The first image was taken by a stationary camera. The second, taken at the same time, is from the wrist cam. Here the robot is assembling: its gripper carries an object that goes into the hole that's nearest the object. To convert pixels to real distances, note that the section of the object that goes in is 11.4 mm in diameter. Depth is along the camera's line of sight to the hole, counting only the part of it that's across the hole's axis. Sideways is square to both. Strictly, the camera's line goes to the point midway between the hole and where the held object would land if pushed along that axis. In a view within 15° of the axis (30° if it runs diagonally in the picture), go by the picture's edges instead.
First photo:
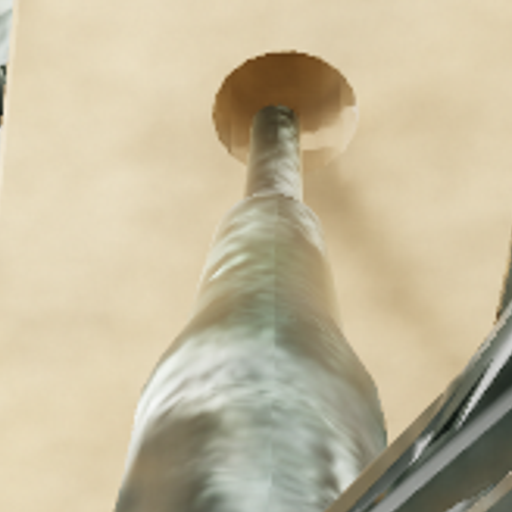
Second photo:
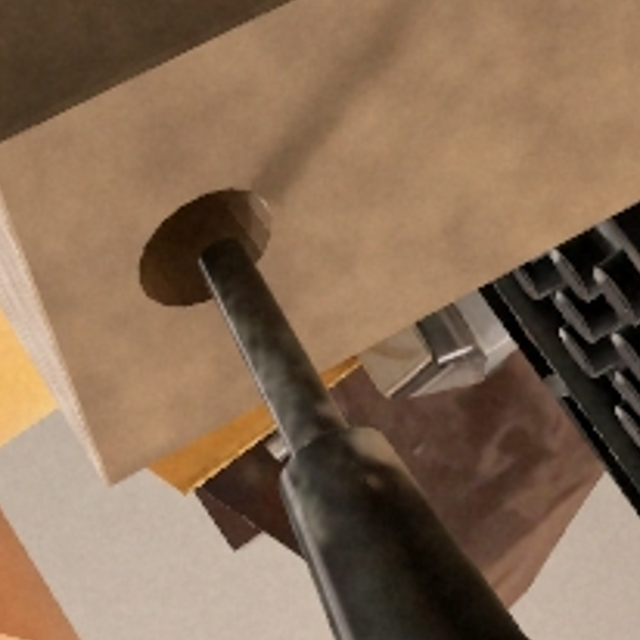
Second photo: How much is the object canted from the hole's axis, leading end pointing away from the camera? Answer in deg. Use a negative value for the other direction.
-1
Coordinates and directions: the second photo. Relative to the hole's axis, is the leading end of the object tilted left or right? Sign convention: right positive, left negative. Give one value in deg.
+7
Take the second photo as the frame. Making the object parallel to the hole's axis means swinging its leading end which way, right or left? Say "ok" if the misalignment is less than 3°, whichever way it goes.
Left
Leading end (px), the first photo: [276, 127]
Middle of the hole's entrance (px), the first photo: [285, 114]
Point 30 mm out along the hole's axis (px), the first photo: [290, 306]
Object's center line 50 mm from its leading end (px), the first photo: [261, 410]
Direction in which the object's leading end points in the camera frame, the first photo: [0.09, -0.37, 0.92]
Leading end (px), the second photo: [221, 256]
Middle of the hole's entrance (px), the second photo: [206, 249]
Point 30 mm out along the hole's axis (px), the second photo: [390, 501]
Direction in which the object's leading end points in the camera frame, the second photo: [-0.38, -0.71, 0.60]
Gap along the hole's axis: 0.9 mm
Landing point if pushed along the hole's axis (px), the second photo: [216, 249]
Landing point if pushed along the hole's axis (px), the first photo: [276, 122]
